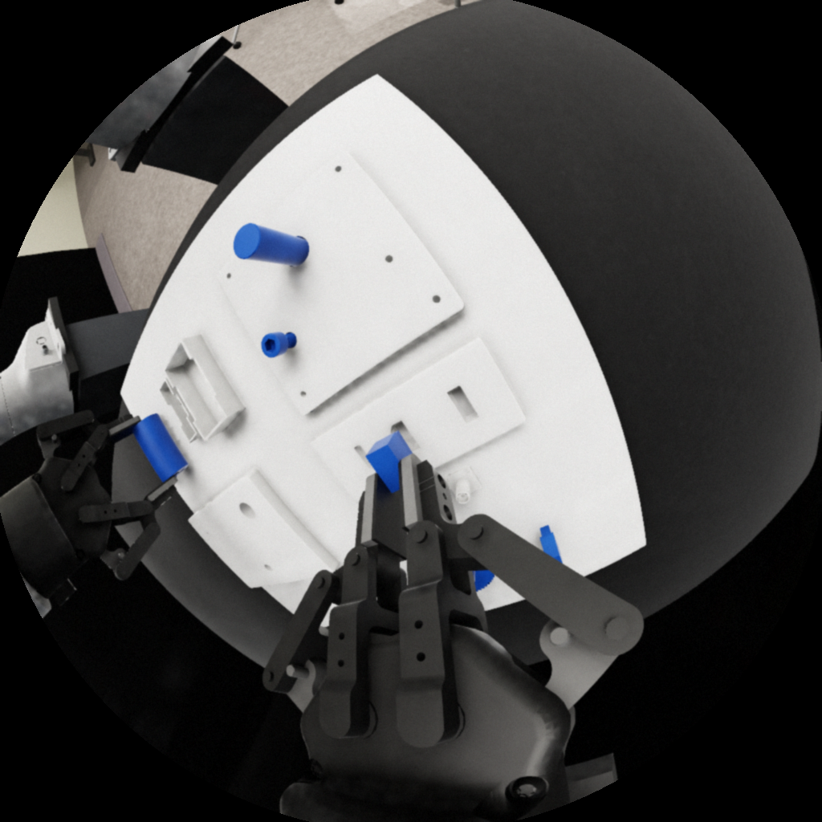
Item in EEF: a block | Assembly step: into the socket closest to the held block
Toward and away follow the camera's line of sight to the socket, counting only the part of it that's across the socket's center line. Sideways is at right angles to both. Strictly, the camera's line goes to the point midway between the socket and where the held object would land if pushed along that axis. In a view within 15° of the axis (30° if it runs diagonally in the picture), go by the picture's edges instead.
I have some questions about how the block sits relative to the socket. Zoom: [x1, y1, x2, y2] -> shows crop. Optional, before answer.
[340, 380, 450, 490]
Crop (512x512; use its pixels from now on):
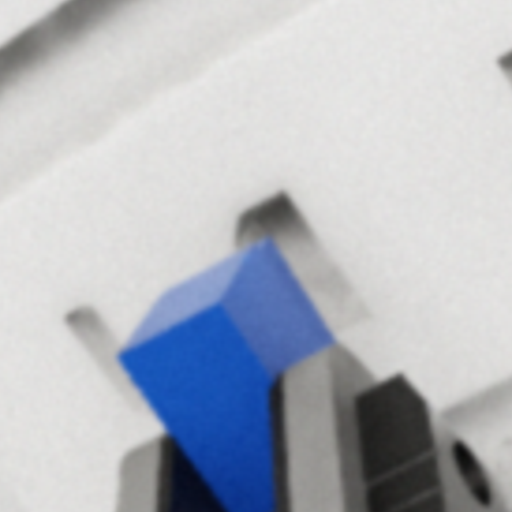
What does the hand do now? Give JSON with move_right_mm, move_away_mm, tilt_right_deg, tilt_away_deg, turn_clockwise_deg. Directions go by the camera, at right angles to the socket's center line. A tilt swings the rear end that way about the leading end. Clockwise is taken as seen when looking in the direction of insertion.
{"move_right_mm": -0.3, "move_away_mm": -0.6, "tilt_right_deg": 1, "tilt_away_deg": 5, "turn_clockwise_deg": 0}
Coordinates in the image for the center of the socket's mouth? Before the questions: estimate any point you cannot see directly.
(294, 274)
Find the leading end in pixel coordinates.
(279, 313)
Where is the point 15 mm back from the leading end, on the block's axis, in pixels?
(252, 370)
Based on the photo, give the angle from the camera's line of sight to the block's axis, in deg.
25
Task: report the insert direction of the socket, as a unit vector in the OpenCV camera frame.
[0.17, -0.34, 0.92]
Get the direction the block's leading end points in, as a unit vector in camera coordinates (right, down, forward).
[0.15, -0.27, 0.95]
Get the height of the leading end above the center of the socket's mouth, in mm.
8.7
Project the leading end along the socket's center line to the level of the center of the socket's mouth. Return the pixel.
(294, 279)
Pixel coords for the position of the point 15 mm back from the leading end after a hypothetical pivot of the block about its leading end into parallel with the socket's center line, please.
(248, 380)
